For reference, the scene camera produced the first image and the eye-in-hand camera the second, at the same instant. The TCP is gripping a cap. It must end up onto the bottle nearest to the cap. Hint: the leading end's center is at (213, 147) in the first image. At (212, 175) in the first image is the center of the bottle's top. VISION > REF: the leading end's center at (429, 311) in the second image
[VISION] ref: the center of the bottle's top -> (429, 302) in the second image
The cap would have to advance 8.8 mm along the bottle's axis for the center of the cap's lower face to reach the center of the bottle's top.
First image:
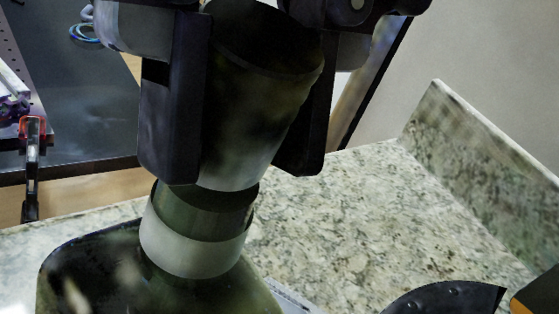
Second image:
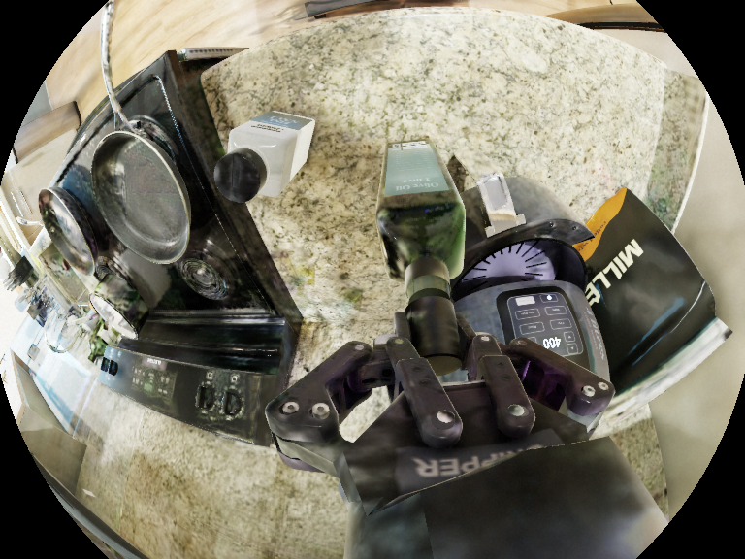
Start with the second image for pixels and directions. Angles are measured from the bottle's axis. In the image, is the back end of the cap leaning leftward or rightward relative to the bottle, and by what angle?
Rightward, 1.7°
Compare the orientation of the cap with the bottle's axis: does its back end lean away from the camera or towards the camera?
Away
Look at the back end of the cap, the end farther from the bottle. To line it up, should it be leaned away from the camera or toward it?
Toward it
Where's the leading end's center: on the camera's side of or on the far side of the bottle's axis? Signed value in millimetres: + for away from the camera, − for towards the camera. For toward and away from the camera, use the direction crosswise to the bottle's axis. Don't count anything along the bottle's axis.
-2.3
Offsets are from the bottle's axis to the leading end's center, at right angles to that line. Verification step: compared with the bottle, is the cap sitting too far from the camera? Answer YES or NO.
NO
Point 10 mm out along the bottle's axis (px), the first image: (221, 149)
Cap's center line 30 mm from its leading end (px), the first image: (253, 59)
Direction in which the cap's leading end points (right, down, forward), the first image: [-0.38, 0.68, 0.63]
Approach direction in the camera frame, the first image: [-0.31, 0.73, 0.61]
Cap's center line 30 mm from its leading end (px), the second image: (434, 355)
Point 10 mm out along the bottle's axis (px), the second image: (430, 315)
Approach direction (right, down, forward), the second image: [0.07, -0.69, 0.72]
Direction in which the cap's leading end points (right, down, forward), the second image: [0.03, -0.75, 0.67]
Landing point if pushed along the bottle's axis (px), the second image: (428, 300)
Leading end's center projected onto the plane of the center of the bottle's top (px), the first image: (206, 170)
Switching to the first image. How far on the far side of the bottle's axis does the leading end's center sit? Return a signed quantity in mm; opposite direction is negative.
1.3
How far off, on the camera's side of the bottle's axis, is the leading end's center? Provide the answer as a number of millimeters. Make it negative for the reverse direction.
-1.3
